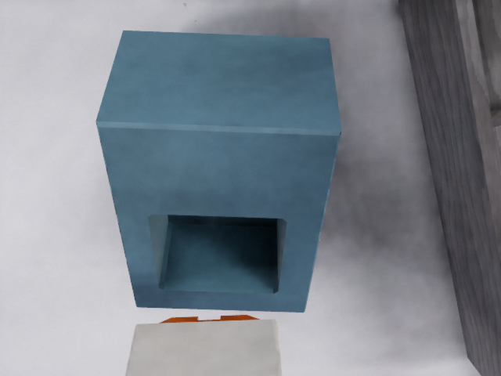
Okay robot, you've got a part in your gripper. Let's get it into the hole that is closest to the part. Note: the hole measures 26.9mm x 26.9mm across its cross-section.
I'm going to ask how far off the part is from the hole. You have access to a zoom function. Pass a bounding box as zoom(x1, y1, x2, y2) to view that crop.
zoom(120, 136, 360, 376)
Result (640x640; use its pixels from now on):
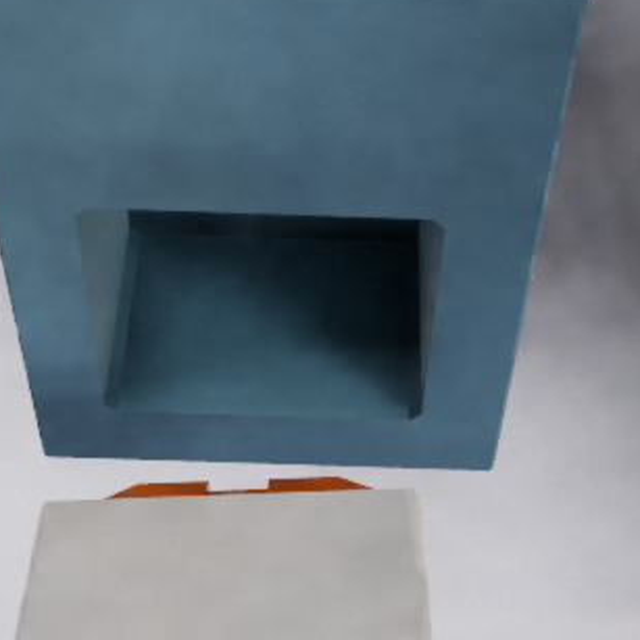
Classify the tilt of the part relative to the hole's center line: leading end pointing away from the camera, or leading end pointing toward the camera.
Away
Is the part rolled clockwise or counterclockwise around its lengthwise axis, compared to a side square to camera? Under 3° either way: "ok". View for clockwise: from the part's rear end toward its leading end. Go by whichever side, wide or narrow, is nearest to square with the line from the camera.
Counterclockwise
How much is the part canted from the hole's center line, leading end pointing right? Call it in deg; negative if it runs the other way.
-1
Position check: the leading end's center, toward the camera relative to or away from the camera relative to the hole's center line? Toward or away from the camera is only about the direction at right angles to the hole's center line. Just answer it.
Away
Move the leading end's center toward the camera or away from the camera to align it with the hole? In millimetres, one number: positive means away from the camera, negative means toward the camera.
-8.5
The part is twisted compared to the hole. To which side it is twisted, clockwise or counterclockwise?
Counterclockwise
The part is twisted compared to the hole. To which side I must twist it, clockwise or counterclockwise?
Clockwise
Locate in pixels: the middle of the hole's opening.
(261, 323)
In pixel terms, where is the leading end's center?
(245, 551)
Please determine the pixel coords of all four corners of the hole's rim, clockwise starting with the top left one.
(73, 207), (446, 220), (421, 421), (104, 410)
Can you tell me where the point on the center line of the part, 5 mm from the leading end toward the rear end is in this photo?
(242, 603)
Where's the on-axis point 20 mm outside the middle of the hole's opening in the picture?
(246, 559)
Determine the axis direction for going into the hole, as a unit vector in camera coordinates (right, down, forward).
[0.02, -0.74, 0.67]
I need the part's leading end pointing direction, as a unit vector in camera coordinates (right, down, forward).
[-0.02, -0.52, 0.86]
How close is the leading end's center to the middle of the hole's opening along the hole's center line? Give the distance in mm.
15.1 mm
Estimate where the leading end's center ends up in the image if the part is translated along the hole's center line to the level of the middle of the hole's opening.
(257, 383)
